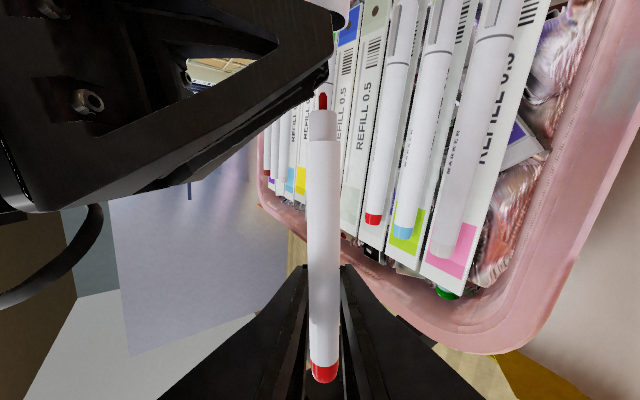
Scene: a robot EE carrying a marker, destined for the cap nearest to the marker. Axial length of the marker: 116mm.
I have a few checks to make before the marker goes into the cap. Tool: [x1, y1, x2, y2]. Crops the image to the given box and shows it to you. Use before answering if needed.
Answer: [200, 0, 490, 290]
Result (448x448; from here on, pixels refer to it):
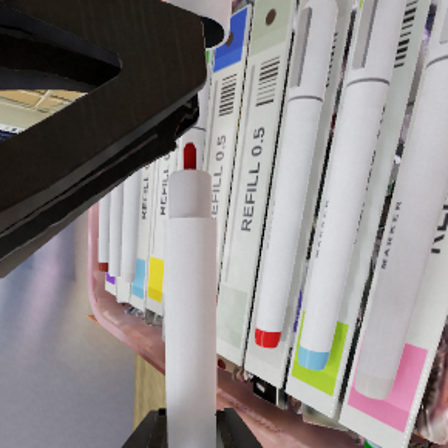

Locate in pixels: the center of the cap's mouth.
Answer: [197, 33]

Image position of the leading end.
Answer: [189, 142]

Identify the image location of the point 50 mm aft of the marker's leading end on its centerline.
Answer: [191, 348]

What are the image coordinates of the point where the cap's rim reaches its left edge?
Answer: [169, 30]

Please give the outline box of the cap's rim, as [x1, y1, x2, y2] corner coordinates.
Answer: [169, 15, 224, 49]

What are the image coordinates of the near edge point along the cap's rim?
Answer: [198, 15]

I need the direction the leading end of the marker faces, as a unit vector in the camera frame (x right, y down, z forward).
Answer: [-0.01, -0.99, -0.15]

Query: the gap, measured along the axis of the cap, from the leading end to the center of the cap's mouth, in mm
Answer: 19 mm

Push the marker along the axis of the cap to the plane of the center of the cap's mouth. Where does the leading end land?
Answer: [196, 49]

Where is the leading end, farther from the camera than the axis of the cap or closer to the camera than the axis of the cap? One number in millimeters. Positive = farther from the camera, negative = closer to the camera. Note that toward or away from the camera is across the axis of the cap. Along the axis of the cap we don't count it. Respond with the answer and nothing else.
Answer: 6

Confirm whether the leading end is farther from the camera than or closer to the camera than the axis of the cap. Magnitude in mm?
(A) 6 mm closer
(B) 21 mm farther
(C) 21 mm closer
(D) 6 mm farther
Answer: D

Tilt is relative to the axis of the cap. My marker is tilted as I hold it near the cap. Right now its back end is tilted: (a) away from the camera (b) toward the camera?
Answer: b

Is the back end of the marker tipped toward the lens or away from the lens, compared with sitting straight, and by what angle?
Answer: Toward the lens, 3°

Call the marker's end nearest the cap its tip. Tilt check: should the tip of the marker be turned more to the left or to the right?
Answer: right
